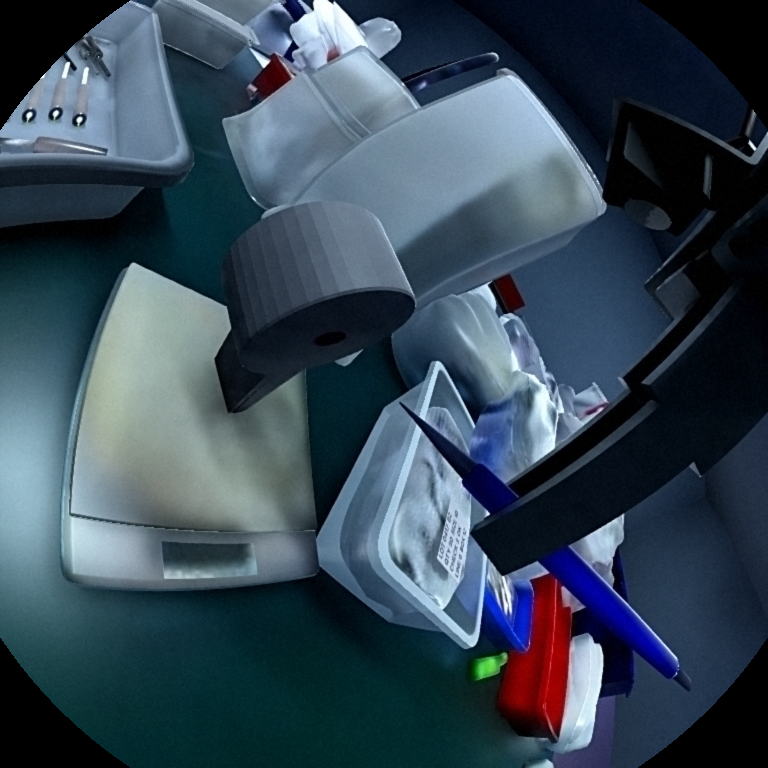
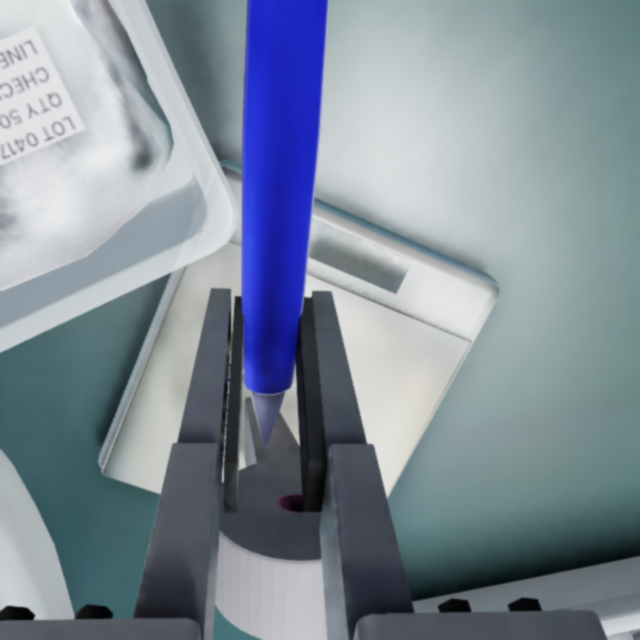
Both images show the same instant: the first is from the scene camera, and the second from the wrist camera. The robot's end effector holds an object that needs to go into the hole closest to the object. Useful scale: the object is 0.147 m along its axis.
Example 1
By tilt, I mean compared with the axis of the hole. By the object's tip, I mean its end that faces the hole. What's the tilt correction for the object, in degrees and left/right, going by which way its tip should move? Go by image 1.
23° right

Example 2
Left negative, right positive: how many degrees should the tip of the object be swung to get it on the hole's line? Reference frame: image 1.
23°

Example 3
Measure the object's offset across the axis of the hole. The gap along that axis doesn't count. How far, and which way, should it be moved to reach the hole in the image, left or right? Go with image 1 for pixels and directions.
10.8 mm left

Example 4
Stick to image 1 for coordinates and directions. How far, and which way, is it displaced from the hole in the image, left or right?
10.8 mm right

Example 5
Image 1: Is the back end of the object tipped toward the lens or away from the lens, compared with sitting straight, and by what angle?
Toward the lens, 15°

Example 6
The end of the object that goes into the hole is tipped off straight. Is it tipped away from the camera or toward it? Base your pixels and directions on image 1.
away

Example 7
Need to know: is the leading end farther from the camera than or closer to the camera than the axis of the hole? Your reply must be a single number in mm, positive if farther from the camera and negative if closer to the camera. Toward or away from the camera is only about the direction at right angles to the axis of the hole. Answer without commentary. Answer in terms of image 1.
4.3

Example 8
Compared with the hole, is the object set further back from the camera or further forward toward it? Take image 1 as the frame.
Further back

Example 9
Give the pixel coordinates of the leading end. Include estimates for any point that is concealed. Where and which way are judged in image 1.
[399, 401]

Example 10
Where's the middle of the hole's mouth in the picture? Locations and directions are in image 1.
[330, 338]

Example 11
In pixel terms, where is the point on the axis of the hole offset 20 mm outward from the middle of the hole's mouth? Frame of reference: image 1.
[357, 412]

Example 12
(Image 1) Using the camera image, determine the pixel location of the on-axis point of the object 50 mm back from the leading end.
[538, 538]

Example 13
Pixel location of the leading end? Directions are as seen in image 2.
[265, 448]

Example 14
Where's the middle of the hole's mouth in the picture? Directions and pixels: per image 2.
[298, 503]

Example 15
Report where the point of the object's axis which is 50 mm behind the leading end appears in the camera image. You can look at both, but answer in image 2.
[272, 307]

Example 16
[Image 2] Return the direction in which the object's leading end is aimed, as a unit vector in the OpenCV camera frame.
[-0.09, 0.68, 0.72]

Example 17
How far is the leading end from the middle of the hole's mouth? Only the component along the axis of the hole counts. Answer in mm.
20.9 mm

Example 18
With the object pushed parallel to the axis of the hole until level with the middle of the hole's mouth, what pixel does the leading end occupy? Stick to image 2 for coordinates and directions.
[263, 519]

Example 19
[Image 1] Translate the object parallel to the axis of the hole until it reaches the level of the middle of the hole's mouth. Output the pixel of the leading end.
[371, 329]
